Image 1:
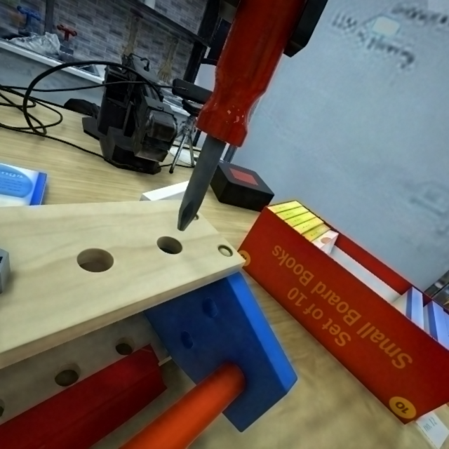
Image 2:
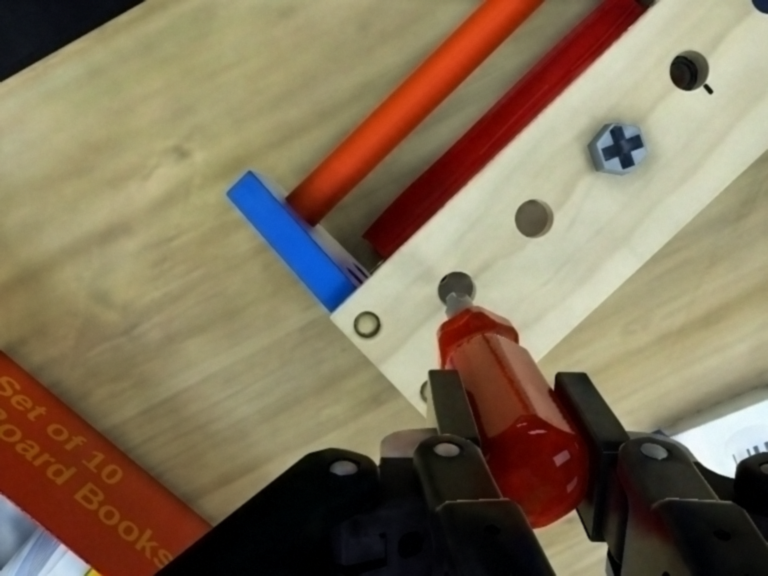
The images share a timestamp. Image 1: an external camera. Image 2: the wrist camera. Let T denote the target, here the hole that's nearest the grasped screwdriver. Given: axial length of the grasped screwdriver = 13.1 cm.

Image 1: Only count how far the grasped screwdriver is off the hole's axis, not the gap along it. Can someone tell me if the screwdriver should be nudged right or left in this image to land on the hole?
It should be nudged left.
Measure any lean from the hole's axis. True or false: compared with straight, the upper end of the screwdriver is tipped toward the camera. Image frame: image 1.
False
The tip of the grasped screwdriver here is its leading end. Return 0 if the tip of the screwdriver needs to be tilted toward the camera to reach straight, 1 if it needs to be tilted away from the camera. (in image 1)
1
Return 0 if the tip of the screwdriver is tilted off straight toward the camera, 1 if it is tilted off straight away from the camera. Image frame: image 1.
0
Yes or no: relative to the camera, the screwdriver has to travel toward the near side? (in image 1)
Yes
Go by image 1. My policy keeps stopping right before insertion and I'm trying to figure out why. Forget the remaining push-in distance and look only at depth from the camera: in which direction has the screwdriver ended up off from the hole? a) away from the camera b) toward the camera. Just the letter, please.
a
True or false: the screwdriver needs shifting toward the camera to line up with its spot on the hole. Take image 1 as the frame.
True
